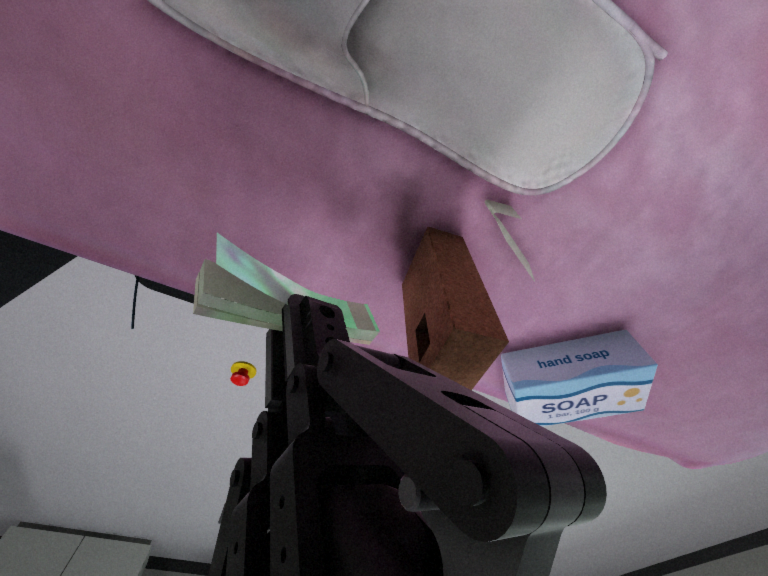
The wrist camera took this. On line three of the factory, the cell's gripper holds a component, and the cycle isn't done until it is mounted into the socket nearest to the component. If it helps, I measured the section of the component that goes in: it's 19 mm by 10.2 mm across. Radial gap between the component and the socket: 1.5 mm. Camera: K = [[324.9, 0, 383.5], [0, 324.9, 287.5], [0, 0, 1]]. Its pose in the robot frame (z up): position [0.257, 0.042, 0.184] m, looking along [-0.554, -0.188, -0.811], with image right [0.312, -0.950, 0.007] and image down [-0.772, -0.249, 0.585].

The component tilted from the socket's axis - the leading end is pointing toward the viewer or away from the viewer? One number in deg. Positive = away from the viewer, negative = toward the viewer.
27
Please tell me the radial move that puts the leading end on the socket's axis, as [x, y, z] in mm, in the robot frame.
[5.0, 0.0, 5.5]
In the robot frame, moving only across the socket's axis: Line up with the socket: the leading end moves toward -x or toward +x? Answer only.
+x
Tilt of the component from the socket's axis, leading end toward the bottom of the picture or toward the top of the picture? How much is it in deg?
0°
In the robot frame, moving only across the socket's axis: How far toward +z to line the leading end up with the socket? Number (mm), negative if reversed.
5
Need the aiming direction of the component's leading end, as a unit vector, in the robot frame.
[-0.30, -0.89, -0.34]
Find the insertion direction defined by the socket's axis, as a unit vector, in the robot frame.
[0.00, -1.00, 0.00]
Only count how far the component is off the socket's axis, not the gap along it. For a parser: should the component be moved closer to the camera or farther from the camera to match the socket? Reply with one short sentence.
It should be moved closer to the camera.
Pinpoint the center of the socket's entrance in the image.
[422, 336]
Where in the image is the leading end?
[368, 324]
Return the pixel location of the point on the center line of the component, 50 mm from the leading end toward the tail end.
[271, 300]
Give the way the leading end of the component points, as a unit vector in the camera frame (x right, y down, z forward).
[0.75, 0.25, 0.61]
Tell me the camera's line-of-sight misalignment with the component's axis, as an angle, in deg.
53°
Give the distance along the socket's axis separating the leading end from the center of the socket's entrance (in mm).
26 mm
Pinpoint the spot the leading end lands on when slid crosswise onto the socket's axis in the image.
[370, 324]
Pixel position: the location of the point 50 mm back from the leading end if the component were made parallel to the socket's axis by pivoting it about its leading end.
[265, 299]
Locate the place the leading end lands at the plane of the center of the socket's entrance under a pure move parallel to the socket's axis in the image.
[417, 335]
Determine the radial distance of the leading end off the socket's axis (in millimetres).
7 mm
